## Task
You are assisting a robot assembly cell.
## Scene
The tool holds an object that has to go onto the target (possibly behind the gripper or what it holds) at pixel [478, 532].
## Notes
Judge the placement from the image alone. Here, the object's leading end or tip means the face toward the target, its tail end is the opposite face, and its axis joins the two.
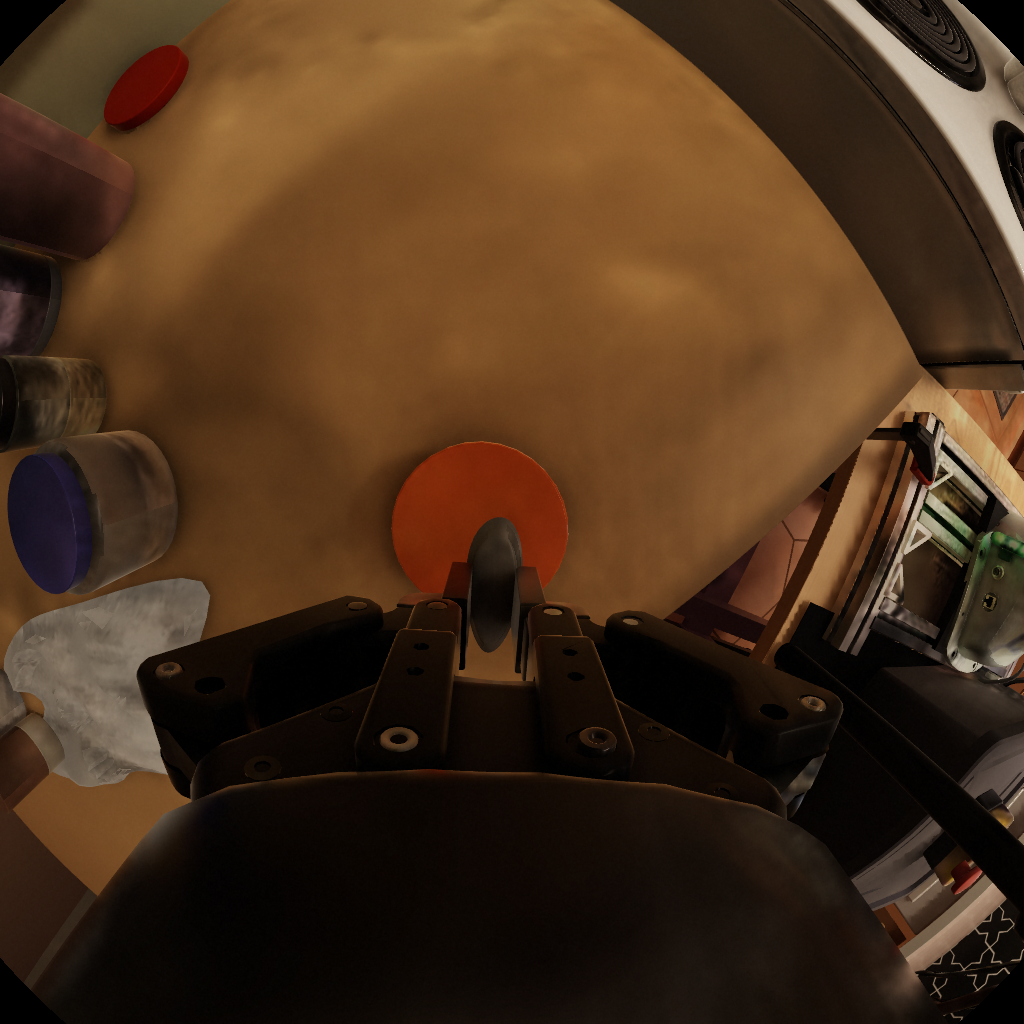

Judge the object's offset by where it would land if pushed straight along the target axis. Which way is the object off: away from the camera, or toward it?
away
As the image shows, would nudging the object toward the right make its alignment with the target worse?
Yes
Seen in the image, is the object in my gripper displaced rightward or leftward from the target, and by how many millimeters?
Rightward, 8.4 mm
